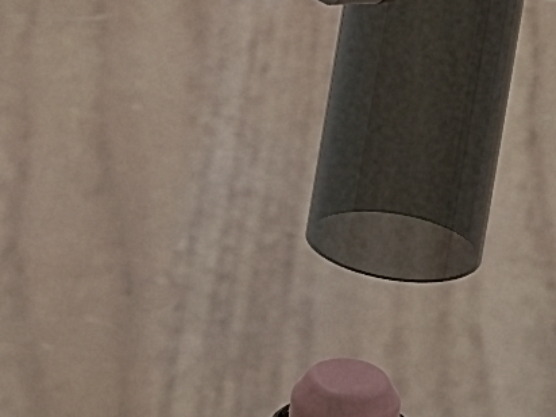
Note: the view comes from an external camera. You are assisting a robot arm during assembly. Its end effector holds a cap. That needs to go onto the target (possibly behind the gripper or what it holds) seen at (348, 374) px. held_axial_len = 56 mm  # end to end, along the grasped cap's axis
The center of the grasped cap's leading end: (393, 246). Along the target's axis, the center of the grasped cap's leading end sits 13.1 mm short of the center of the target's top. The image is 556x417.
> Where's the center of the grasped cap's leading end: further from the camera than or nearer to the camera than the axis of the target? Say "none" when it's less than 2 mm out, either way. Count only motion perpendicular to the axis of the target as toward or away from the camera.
Further

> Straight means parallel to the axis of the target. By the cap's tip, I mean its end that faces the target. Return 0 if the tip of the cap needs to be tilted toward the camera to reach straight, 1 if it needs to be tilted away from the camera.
1

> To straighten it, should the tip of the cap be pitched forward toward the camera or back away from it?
The tip should be pitched back away from the camera.

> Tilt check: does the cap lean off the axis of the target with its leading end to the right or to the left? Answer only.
Left

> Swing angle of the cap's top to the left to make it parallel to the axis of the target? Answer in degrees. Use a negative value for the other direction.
+4

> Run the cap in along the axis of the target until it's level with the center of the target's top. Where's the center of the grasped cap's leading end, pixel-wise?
(383, 356)

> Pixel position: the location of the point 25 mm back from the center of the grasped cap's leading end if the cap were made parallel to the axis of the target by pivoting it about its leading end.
(413, 30)
